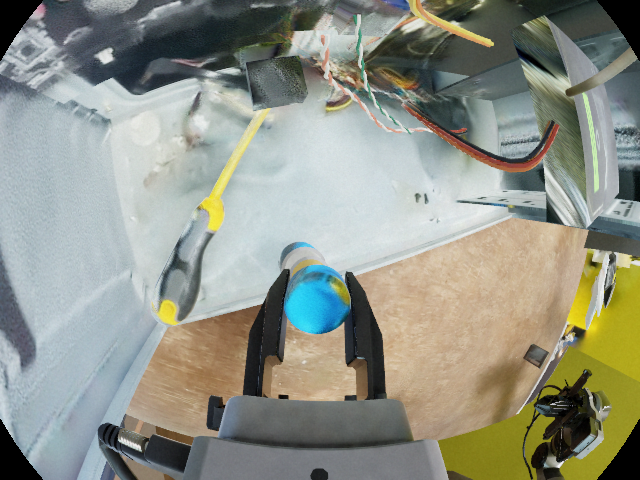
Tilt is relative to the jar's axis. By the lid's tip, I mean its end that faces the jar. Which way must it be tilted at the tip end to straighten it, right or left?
left
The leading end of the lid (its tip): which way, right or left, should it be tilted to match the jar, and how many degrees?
Left, 14°
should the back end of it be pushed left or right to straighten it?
right
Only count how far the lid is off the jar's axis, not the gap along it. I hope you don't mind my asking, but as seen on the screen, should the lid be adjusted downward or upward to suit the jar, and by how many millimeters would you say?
Upward, 2.9 mm
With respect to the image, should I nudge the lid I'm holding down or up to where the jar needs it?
up
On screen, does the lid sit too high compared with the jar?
No
